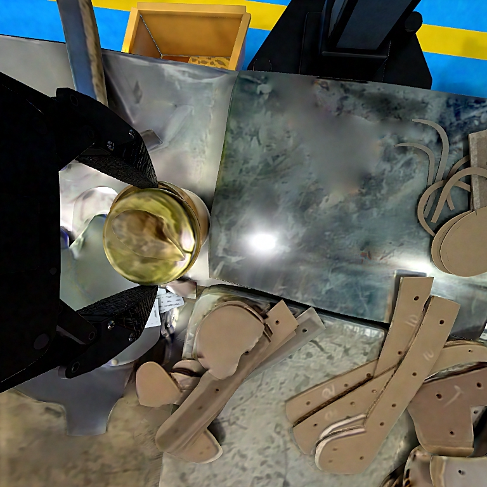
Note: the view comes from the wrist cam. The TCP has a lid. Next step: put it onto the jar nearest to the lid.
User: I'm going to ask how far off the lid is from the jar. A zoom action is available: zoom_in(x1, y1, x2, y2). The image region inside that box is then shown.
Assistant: zoom_in(60, 130, 260, 330)
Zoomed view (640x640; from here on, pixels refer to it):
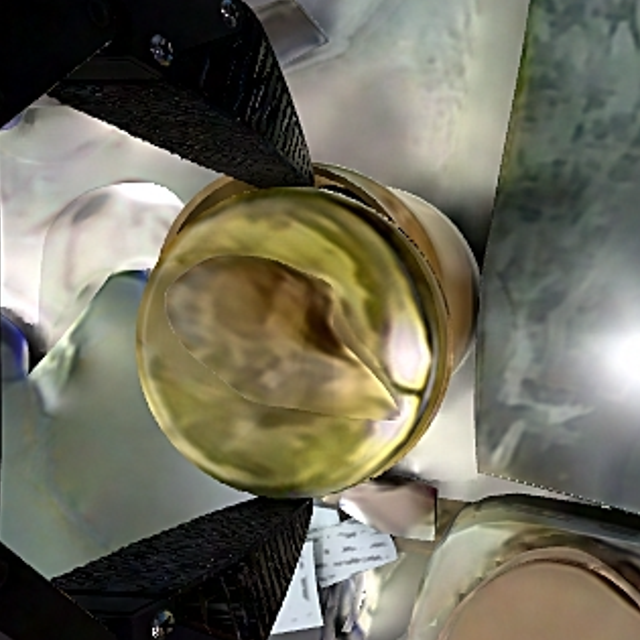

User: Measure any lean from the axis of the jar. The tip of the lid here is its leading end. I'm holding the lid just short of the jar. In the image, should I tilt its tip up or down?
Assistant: Up

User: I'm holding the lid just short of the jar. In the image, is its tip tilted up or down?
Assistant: Down

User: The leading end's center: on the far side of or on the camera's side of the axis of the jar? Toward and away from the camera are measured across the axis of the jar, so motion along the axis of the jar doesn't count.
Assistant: Camera's side

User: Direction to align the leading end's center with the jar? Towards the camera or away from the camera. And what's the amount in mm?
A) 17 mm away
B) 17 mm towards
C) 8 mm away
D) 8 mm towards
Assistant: C
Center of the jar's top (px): (286, 300)
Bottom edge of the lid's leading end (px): (320, 493)
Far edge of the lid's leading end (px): (159, 359)
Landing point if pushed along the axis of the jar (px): (318, 341)
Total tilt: 6 deg
